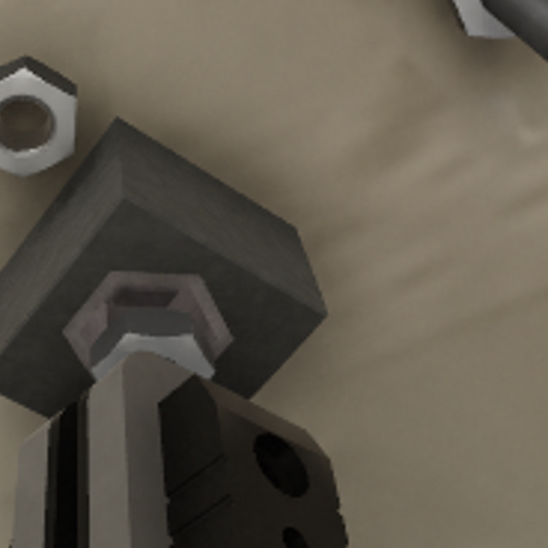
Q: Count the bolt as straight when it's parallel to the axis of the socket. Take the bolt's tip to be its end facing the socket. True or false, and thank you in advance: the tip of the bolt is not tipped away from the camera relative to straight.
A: True
